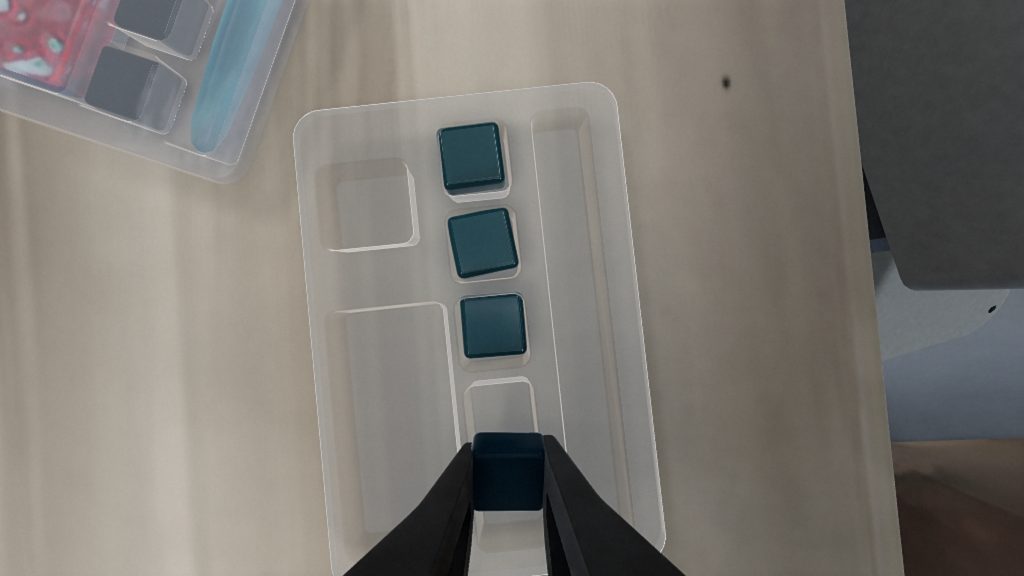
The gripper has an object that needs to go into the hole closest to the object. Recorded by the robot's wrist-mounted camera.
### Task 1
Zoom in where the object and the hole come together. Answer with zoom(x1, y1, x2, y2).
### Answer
zoom(360, 320, 610, 570)
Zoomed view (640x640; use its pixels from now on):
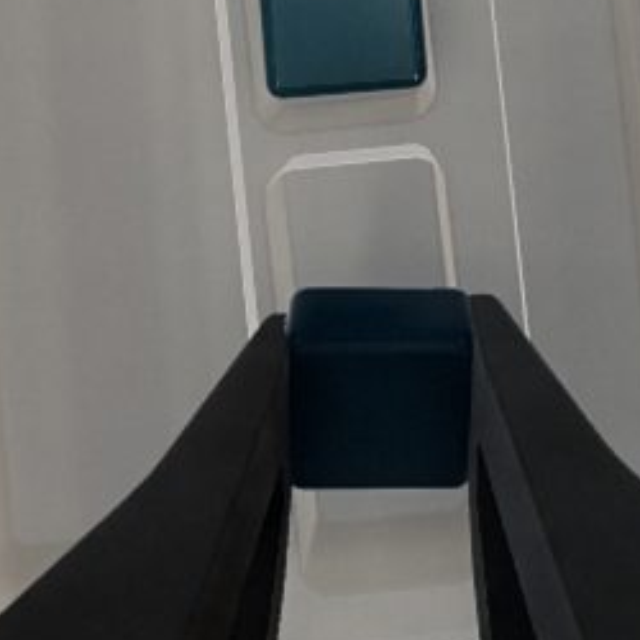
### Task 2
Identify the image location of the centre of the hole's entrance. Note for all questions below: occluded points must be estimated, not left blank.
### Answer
(361, 259)
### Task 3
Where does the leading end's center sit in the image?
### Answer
(379, 354)
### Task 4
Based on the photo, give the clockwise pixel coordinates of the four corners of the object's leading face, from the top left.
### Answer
(290, 278), (471, 279), (463, 425), (291, 425)
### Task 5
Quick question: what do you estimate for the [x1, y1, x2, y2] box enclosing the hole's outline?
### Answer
[260, 154, 463, 364]
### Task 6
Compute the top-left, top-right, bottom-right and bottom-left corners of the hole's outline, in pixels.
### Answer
(260, 172), (443, 154), (463, 346), (279, 364)
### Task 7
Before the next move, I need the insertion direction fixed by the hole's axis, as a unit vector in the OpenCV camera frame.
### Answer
[0.00, 0.03, 1.00]
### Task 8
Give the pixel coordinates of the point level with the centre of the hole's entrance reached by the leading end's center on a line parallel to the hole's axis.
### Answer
(379, 334)
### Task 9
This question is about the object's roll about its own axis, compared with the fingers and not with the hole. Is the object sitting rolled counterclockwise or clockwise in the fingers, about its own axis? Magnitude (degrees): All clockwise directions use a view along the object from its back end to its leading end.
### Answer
1 degree clockwise
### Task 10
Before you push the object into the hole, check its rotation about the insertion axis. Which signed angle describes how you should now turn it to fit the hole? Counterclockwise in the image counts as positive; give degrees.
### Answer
+7°
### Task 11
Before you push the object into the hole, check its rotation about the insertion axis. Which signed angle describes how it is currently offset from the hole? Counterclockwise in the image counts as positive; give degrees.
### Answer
-7°
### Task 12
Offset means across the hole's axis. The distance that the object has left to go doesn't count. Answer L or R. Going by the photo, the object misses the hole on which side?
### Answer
R
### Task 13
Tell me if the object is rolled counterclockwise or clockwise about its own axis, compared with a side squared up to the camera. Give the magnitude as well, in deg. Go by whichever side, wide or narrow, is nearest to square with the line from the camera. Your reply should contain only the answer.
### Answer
2 degrees clockwise
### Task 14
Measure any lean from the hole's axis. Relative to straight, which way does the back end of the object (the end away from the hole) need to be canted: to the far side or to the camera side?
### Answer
Camera side
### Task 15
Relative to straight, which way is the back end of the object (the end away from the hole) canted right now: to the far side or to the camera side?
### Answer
Far side
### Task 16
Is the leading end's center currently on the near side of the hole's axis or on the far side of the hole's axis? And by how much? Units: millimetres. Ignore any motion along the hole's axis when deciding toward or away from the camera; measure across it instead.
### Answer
8.8 mm to the far side
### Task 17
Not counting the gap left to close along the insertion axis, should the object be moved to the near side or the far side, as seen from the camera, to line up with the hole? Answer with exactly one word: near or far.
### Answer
near
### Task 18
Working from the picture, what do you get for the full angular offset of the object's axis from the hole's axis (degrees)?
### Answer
18
